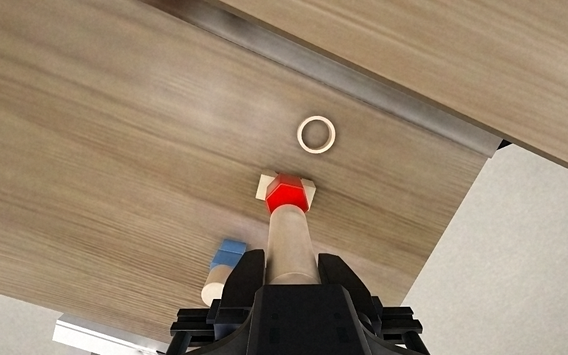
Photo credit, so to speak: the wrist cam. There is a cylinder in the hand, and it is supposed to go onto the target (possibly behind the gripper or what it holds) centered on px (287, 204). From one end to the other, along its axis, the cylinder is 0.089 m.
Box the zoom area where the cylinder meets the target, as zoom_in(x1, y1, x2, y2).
zoom_in(190, 140, 370, 320)
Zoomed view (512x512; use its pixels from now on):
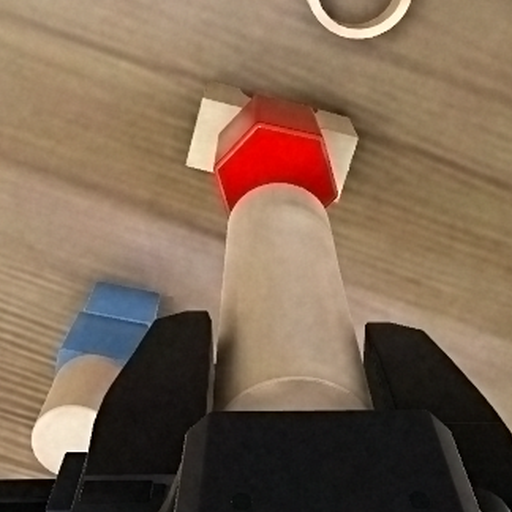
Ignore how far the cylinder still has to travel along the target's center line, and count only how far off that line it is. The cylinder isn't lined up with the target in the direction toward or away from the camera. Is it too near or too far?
Too far
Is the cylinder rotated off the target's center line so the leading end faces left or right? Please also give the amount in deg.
0°
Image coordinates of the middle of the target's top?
[276, 183]
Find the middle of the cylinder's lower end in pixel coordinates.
[278, 228]
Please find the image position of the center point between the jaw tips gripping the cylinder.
[288, 352]
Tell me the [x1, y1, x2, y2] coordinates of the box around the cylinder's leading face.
[227, 181, 329, 273]
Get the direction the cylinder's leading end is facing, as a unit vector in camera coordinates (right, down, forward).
[-0.02, -0.26, 0.96]
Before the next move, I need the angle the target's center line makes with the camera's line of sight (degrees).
21°
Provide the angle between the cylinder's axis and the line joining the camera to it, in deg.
25°
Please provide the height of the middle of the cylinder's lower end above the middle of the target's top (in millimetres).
25.1 mm
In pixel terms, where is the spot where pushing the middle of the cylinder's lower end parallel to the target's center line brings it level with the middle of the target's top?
[276, 195]
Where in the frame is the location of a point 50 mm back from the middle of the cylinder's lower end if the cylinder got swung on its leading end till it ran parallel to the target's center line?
[285, 323]
